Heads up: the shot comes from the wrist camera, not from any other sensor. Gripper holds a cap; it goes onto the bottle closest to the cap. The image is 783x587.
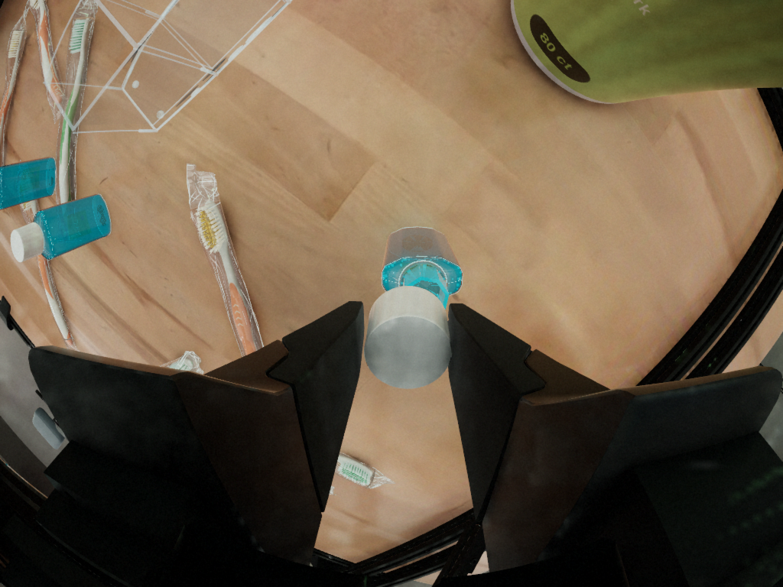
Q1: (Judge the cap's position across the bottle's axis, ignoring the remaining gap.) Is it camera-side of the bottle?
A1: Yes.
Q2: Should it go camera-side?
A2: No.
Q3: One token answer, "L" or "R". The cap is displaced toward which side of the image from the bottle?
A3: L
